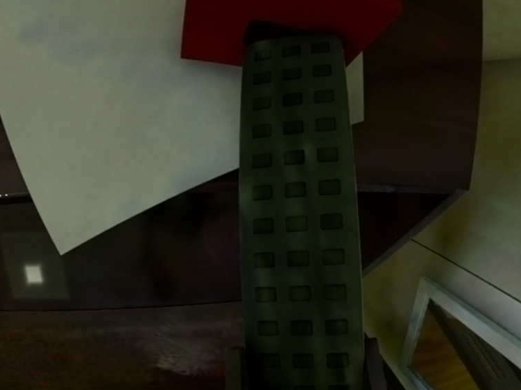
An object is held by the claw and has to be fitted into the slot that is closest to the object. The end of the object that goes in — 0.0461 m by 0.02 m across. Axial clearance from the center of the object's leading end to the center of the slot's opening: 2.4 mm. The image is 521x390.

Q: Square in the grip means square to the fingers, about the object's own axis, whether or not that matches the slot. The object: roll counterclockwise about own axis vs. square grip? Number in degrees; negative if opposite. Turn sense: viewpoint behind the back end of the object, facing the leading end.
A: 11
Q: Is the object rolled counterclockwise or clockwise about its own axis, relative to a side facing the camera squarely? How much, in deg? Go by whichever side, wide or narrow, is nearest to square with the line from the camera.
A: 9° counterclockwise
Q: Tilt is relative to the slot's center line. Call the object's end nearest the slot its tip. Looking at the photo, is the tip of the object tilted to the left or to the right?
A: To the left.
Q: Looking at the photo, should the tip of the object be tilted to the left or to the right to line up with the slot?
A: To the right.
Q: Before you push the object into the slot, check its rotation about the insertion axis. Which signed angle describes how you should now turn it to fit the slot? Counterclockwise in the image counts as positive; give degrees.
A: -30°
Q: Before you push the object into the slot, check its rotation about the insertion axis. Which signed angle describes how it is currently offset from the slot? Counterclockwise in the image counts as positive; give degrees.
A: +30°
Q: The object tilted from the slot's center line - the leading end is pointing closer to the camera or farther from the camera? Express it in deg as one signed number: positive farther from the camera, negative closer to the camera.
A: 0
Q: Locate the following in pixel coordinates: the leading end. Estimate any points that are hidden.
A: (294, 46)
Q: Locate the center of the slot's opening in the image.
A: (293, 42)
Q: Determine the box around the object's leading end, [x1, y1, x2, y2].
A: [251, 31, 335, 60]
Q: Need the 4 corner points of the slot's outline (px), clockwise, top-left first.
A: (250, 17), (349, 42), (329, 66), (239, 46)
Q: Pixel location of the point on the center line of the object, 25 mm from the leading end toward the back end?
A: (295, 87)
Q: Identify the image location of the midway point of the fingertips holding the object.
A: (301, 346)
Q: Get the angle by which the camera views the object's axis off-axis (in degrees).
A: 51
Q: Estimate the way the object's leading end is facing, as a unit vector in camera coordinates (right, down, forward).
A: [-0.04, -1.00, 0.08]
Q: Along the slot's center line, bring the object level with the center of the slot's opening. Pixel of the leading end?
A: (294, 42)
